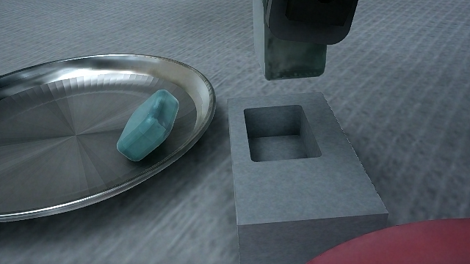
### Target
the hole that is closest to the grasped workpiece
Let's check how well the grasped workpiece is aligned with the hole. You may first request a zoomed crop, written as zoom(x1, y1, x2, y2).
zoom(200, 20, 420, 240)
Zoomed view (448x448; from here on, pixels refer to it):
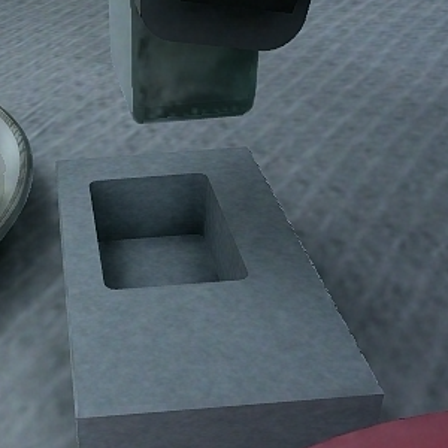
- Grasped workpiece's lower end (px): (175, 89)
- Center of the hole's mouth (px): (160, 224)
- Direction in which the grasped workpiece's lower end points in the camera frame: [0.06, 0.84, 0.53]
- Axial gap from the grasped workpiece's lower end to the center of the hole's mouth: 27 mm
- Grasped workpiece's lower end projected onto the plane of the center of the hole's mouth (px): (172, 224)
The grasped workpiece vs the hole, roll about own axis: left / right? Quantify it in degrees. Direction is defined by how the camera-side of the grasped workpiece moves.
Right, 1 degree
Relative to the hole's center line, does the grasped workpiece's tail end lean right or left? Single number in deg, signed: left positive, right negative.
0
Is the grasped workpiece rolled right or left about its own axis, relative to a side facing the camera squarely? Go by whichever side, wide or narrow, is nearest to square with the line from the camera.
Right
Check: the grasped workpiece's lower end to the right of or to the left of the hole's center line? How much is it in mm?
Right, 2 mm
